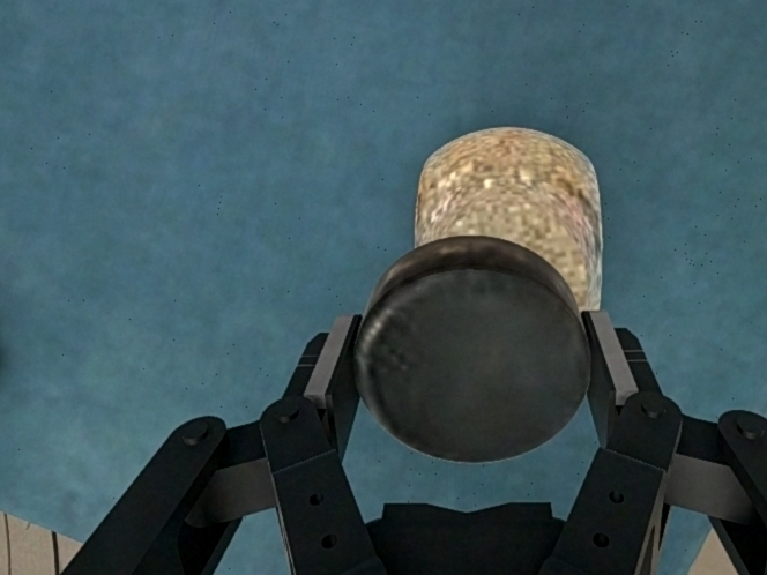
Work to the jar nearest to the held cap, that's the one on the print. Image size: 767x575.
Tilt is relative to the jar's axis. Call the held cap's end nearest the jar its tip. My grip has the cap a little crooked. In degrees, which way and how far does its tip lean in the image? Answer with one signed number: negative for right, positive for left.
4°

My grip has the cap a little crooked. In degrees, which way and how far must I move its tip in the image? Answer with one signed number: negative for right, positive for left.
-4°

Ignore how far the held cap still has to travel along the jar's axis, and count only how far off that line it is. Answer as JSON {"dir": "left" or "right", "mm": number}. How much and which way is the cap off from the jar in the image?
{"dir": "left", "mm": 9.9}

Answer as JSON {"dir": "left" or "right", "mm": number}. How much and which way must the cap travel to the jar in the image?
{"dir": "right", "mm": 9.9}

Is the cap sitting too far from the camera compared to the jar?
Yes

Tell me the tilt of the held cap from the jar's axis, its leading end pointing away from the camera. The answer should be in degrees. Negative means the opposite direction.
-11

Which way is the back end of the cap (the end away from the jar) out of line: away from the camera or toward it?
Away from the camera

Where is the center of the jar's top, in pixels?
[507, 284]

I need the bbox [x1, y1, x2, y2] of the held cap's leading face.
[365, 234, 580, 417]

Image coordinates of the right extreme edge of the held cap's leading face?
[580, 338]

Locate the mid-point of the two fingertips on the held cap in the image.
[471, 339]

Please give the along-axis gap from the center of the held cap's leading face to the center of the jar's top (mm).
22.2 mm

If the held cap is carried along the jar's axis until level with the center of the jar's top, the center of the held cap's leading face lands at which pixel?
[476, 304]

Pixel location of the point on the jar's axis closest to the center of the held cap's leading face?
[506, 309]

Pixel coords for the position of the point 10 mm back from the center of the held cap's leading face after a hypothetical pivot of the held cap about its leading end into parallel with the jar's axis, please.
[469, 346]
